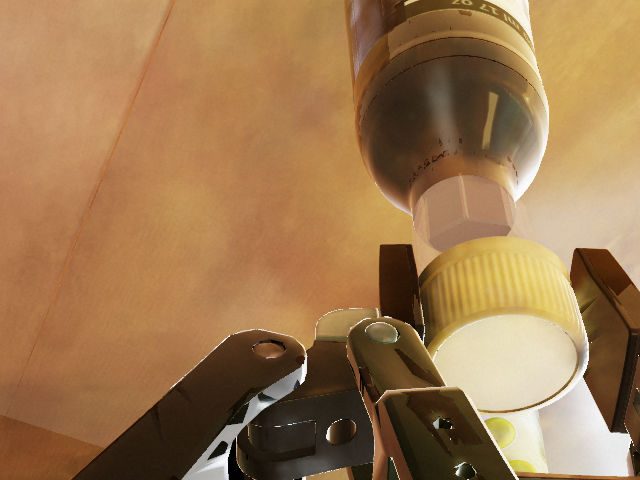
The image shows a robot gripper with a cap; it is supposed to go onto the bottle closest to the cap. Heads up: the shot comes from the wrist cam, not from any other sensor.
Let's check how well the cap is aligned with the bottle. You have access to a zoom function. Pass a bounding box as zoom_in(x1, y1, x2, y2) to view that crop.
zoom_in(340, 80, 600, 340)
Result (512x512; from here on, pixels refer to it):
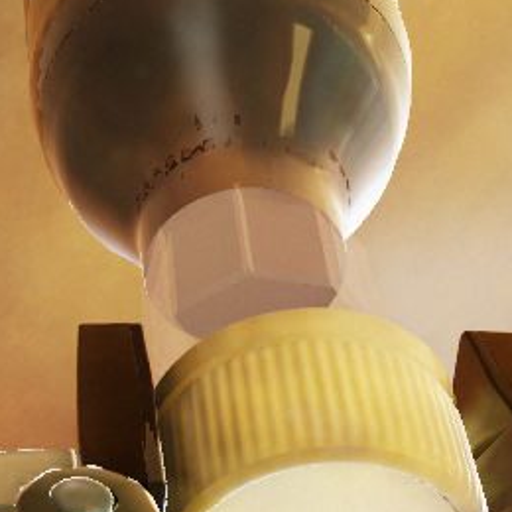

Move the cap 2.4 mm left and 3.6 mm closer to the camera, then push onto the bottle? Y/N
No. That move goes the wrong way. Shift the cap 2.4 mm left and 3.6 mm farther from the camera. Then push it straight on.
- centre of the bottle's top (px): (263, 358)
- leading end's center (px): (296, 427)
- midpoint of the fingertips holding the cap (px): (286, 406)
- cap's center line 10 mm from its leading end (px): (309, 494)
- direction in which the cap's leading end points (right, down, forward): [0.04, -0.64, 0.77]
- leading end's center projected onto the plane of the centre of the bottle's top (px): (280, 333)
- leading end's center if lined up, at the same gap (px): (278, 452)
